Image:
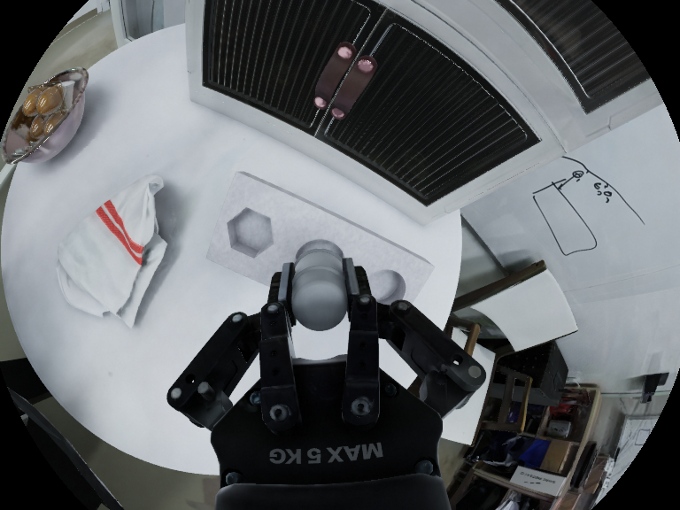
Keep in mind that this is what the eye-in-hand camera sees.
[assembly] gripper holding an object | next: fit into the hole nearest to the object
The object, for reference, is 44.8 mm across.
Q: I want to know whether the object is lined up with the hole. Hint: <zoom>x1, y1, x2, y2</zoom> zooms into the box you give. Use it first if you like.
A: <zoom>190, 140, 410, 360</zoom>
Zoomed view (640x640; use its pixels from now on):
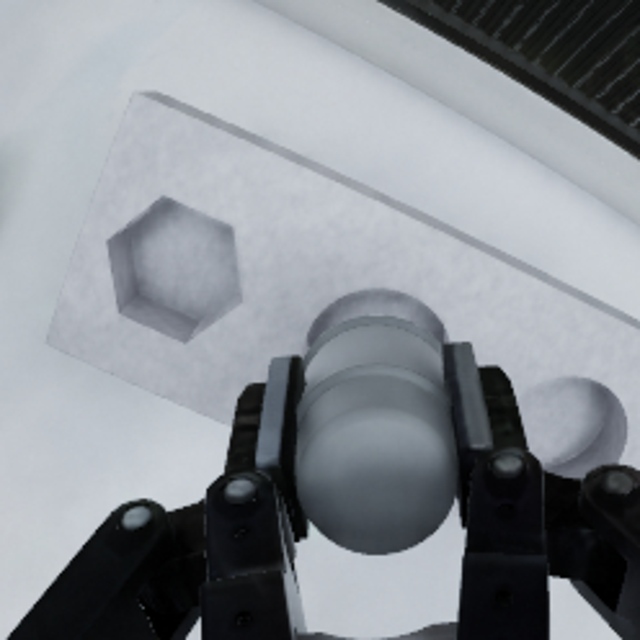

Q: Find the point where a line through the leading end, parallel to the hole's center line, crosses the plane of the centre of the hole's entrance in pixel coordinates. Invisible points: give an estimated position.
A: x=374, y=344

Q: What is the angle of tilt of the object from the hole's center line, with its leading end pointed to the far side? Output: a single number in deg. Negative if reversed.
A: 11

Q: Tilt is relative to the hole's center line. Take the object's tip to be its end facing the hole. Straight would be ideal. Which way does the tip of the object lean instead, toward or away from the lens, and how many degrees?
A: Away from the lens, 11°

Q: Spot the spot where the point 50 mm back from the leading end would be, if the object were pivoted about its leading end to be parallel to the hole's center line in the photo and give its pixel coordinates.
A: x=382, y=493

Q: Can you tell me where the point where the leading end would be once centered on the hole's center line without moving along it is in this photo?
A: x=380, y=415

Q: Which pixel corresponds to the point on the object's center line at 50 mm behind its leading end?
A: x=378, y=449

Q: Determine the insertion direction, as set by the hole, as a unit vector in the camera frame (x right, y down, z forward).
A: [-0.10, -0.33, 0.94]

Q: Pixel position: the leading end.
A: x=376, y=396

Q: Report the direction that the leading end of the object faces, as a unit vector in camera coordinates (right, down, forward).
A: [-0.09, -0.13, 0.99]

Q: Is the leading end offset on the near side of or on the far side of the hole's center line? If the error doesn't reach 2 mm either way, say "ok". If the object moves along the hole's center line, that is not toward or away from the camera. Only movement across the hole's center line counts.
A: Near side

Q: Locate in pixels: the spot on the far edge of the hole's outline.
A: x=381, y=428

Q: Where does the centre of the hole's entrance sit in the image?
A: x=377, y=361
